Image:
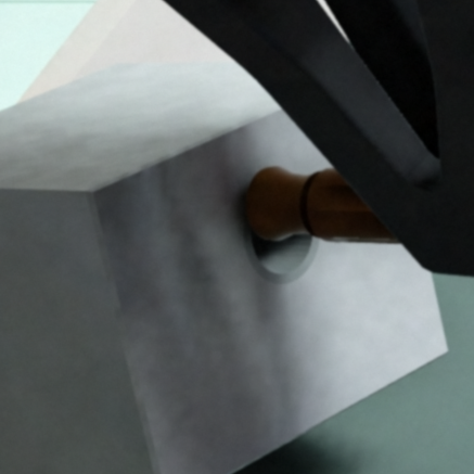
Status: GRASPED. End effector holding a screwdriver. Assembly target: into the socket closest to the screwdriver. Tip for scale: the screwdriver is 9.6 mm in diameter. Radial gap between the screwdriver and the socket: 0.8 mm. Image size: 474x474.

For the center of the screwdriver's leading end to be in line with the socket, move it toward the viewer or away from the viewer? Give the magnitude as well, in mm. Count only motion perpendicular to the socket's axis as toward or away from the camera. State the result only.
Away, 4 mm

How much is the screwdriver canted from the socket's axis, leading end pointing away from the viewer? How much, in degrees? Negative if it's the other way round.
-5

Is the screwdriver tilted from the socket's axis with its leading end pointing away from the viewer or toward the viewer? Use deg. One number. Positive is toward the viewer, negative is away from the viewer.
5
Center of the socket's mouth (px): (282, 230)
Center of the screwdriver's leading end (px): (267, 203)
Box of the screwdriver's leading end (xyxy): [243, 165, 291, 240]
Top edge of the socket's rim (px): (284, 187)
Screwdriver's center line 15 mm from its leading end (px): (358, 205)
